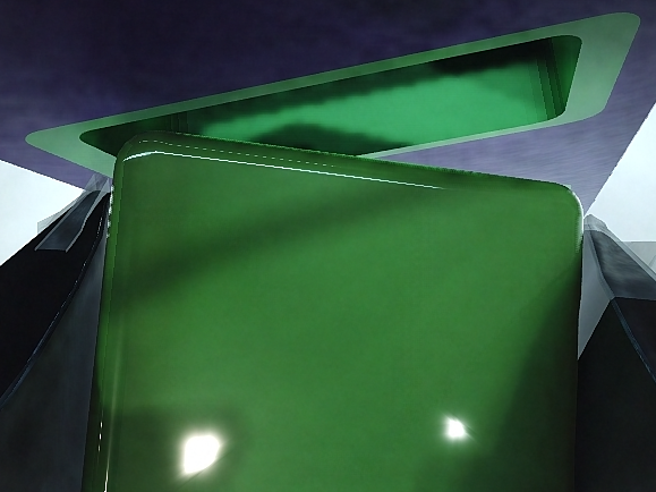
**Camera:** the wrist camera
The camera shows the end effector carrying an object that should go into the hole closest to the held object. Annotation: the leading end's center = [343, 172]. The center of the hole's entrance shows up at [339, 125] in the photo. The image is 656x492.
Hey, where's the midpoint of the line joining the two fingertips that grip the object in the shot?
[341, 265]
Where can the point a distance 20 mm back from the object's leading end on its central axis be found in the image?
[330, 373]
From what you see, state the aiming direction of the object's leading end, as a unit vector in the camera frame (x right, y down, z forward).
[0.07, -0.99, 0.11]
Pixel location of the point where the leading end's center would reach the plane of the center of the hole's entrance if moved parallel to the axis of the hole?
[337, 127]
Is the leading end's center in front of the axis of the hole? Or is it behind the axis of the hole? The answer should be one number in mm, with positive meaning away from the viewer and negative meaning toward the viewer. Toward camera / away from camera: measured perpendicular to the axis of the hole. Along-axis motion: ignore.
0
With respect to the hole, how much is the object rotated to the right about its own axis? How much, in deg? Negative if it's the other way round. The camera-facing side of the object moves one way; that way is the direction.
+31
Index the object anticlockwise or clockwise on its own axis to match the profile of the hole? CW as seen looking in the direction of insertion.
Anticlockwise
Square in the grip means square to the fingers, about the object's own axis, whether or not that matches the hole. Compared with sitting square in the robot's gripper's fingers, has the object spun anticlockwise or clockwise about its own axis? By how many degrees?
Clockwise, 15°
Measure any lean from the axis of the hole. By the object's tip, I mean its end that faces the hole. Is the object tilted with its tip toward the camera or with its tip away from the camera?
It's tilted 4° with its tip toward the camera.
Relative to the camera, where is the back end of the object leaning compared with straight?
Away from the camera
